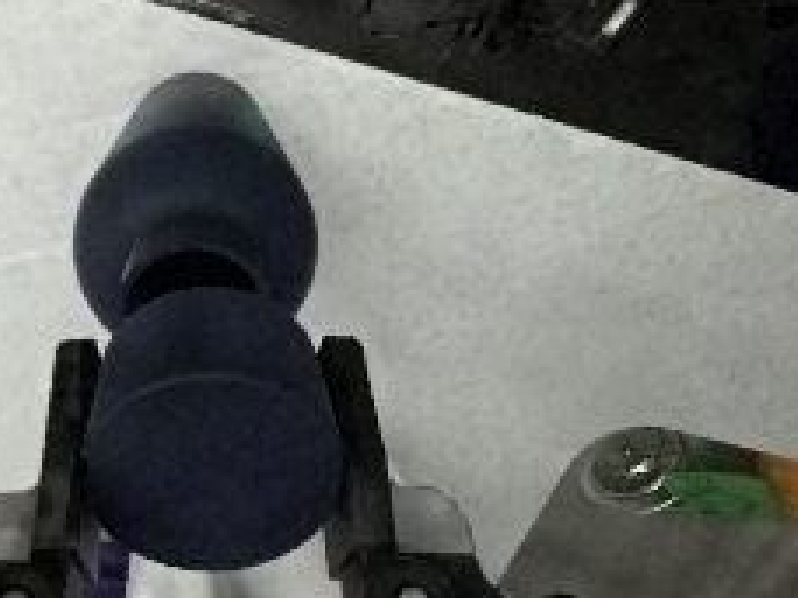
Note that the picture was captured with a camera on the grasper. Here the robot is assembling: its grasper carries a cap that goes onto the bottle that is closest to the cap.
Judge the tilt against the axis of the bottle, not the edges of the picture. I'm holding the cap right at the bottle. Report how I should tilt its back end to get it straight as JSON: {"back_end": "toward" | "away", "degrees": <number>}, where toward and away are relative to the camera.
{"back_end": "toward", "degrees": 5.3}

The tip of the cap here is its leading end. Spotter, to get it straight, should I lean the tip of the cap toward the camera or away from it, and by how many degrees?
Away from the camera, 5.3°

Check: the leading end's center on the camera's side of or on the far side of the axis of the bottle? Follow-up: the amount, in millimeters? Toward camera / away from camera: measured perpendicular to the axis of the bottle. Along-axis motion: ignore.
0.6 mm to the far side

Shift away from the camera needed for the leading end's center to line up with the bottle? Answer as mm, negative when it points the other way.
-0.6

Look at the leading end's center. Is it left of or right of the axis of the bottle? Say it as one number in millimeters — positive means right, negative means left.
+3.4

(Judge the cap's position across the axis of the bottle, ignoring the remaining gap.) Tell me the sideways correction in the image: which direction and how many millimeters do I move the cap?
Left, 3.4 mm

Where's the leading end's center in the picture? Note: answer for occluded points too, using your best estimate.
(210, 381)

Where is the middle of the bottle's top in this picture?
(194, 316)

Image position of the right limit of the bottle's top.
(273, 316)

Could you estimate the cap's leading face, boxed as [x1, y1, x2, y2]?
[100, 284, 320, 464]

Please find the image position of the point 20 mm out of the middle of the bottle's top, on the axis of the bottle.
(193, 356)

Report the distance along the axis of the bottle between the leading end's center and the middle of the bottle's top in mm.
29.5 mm

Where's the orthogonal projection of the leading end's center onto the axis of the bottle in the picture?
(192, 378)

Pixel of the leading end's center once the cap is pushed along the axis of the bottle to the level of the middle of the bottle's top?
(209, 318)
